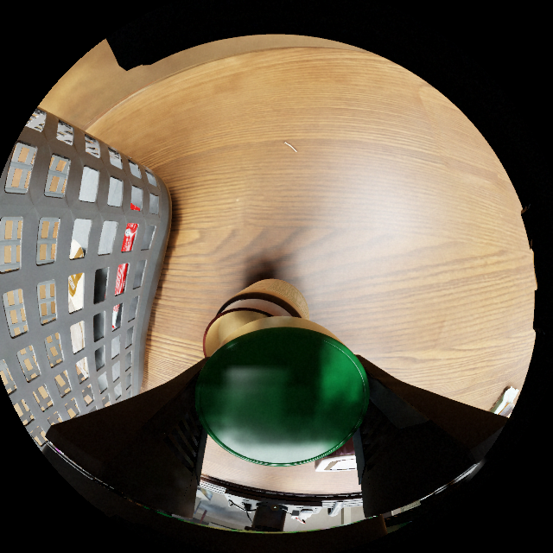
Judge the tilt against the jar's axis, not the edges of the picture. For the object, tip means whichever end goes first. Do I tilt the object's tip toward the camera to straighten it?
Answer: Yes.
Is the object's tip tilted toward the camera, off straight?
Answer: No.
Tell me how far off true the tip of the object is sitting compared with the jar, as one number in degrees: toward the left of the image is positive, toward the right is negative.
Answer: 5°
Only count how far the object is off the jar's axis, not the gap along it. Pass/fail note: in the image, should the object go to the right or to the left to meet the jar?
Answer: To the left
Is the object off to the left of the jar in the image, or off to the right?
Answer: It's off to the right.
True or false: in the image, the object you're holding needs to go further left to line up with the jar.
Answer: True
